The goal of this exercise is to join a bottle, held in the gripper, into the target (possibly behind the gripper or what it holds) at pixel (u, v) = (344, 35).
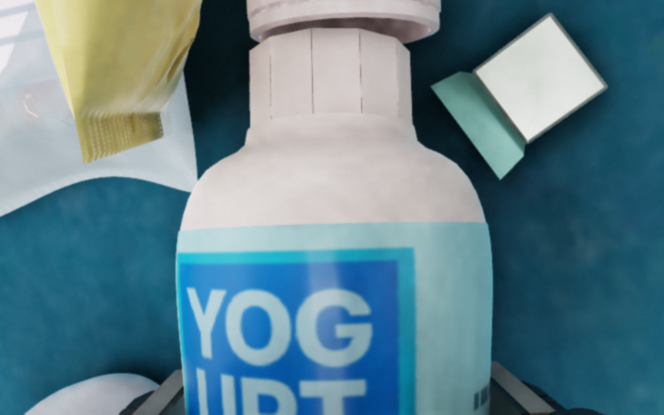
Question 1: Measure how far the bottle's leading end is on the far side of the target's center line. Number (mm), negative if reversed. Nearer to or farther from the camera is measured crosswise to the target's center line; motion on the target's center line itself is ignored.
2.5
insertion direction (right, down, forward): [-0.04, -0.99, -0.11]
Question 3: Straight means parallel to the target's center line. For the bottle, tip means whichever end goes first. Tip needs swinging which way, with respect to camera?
Toward the camera.
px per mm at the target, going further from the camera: 0.9
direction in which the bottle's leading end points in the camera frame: [-0.03, -1.00, 0.09]
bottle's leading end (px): [329, 58]
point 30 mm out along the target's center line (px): [349, 171]
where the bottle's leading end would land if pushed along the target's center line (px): [328, 38]
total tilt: 11 degrees
